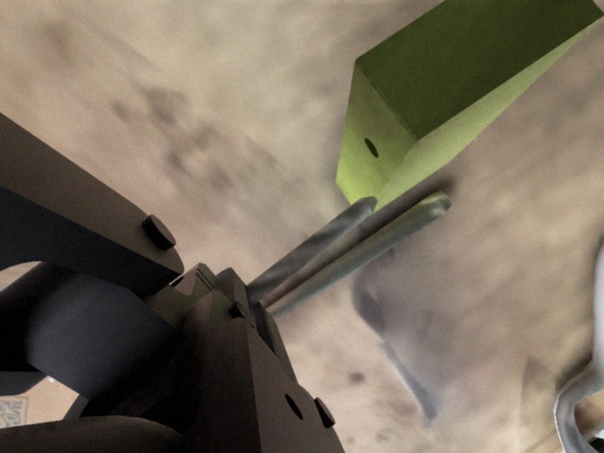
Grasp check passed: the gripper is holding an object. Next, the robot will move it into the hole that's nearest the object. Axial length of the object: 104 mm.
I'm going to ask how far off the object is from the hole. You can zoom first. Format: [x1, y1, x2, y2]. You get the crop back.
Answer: [280, 110, 440, 270]
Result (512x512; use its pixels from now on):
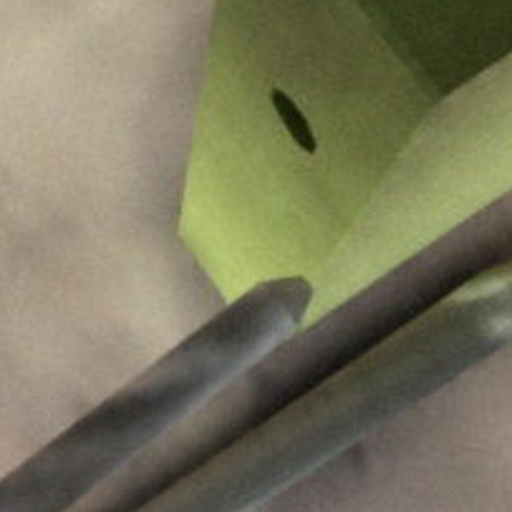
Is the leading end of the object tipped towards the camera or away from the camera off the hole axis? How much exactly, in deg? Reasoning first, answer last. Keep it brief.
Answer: If it were straight, the object would be seen about 77° from end-on
It's seen about 76° from end-on
Its rear end leans 77 - 76 = 1° towards the camera, so its leading end points away from the camera
Answer: 1° away
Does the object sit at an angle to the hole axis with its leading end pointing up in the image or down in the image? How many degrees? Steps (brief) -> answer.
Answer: Leading end at (306, 284)
30 mm back along its center line: (14, 509)
If it were straight, that would be at (1, 491)
The difference has a component of 22.2 px down in the image
At about 12.42 px/mm, that's 22.2 / 12.42 = 1.8 mm
Its rear end leans asin(1.8 / 30) = 3° that way, so its leading end points up in the image
Answer: 3° up
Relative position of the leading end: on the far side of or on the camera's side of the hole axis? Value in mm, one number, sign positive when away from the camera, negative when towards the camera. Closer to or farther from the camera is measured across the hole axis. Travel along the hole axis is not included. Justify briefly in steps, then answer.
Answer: Leading end at (306, 284), hole at (293, 121)
Gap along the axis ≈ 5.0 mm
Pushed straight in, it lands at (356, 250)
Its miss has a component of 19.4 px away from the camera
Scale that way ≈ 3.52 px/mm
Offset = 19.4 / 3.52 = 5.5 mm
Answer: 5.5
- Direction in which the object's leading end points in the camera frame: [0.79, -0.61, 0.06]
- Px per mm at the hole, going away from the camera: 3.8
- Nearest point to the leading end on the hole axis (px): (240, 156)
